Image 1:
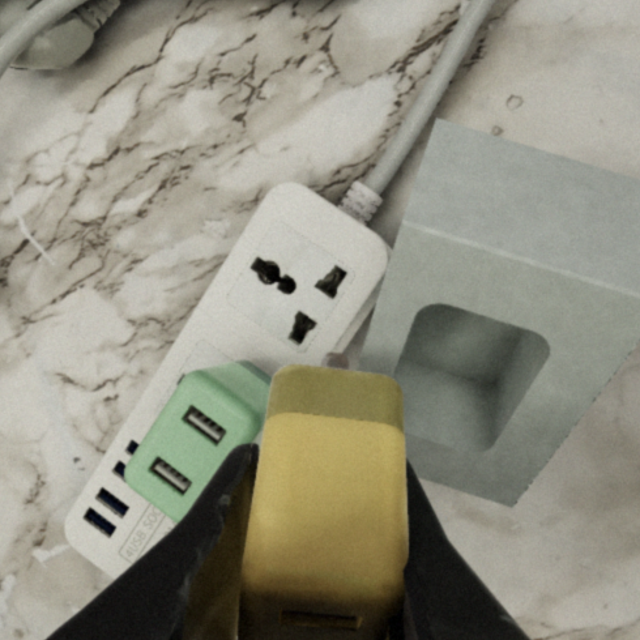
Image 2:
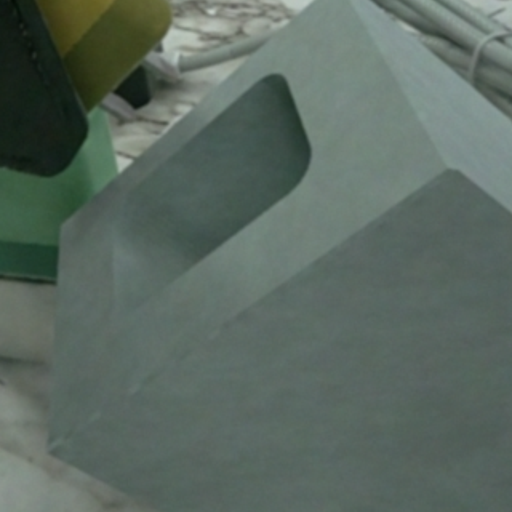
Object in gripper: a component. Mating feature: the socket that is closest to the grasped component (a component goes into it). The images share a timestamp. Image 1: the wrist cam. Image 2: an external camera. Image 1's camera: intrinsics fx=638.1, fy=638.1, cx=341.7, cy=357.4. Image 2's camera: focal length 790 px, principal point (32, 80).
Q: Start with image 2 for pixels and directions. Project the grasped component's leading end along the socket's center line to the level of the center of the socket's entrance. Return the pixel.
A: (171, 108)

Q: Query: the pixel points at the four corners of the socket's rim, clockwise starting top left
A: (112, 207), (280, 61), (320, 170), (114, 326)

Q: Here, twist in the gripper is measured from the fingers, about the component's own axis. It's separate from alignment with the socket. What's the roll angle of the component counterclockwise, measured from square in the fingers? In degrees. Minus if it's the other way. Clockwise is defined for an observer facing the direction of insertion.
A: -6

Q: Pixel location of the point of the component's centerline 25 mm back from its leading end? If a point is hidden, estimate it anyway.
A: (60, 40)

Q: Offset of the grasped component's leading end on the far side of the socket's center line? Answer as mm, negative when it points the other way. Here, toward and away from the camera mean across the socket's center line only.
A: 27.7

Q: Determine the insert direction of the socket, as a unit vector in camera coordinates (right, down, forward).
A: [0.79, 0.54, 0.28]

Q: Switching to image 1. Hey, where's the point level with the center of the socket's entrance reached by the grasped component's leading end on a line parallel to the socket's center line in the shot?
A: (337, 358)

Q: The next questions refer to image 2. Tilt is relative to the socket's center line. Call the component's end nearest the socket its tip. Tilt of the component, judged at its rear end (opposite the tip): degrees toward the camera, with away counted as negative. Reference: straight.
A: 11°

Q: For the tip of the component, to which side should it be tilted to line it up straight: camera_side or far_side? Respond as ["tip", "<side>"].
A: ["tip", "camera_side"]

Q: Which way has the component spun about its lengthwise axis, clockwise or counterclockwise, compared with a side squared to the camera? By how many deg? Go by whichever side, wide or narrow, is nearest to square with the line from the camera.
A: Clockwise, 24°

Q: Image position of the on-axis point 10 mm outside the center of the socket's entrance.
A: (155, 162)

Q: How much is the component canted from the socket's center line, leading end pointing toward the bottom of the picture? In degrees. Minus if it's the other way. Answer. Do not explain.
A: -5

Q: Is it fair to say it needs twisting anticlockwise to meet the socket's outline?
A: No

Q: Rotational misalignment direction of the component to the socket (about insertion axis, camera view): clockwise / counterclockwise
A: counterclockwise

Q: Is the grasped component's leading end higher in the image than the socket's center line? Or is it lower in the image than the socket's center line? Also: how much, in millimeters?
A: Higher, 9.8 mm

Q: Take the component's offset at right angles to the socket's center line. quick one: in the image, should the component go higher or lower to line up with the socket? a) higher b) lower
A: b

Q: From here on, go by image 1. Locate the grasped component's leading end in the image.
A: (332, 372)

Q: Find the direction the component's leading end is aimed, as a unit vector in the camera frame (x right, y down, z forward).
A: [0.04, -0.72, 0.69]

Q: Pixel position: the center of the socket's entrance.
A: (457, 385)

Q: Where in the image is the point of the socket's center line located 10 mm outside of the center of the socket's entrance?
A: (452, 417)

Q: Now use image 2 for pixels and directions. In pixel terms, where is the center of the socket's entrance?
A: (198, 191)

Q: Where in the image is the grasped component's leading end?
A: (153, 96)

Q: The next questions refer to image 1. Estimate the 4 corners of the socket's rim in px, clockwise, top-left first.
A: (422, 296), (559, 339), (485, 458), (375, 422)

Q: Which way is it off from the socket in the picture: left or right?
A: Left
